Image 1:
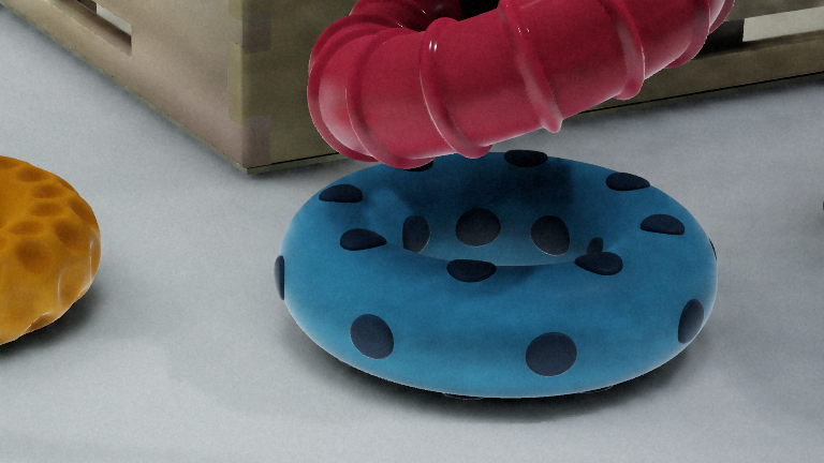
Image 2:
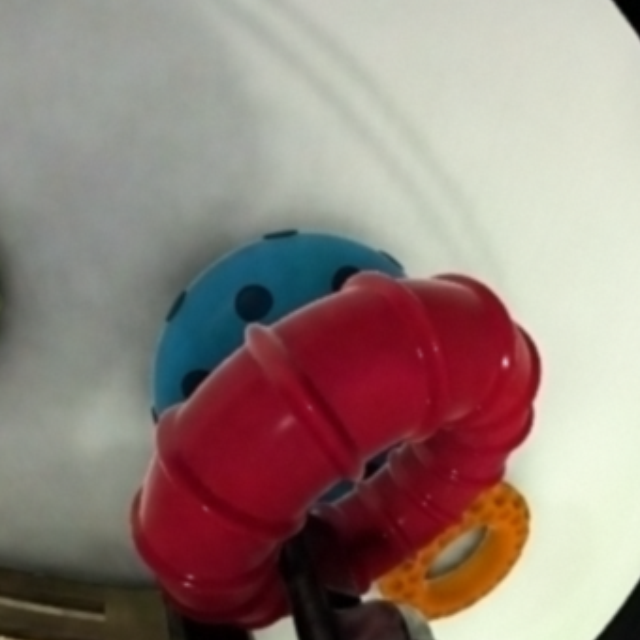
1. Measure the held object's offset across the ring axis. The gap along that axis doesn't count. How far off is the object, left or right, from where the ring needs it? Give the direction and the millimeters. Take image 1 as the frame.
8.0 mm right

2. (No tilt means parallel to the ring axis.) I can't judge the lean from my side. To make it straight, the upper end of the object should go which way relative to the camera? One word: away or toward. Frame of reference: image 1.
toward

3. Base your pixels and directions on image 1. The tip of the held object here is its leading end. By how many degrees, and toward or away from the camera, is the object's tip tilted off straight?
3 degrees, toward the camera.

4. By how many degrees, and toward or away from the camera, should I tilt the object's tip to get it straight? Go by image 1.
3 degrees, away from the camera.

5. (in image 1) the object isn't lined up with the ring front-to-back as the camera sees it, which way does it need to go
forward, toward the camera

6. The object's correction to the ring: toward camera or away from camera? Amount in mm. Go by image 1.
Toward camera, 3.4 mm.

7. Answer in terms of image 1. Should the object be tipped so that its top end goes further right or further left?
right

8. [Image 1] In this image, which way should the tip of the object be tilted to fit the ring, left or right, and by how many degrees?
Left, 23 degrees

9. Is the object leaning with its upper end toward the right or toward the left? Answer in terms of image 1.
Its upper end is leaning toward the left.
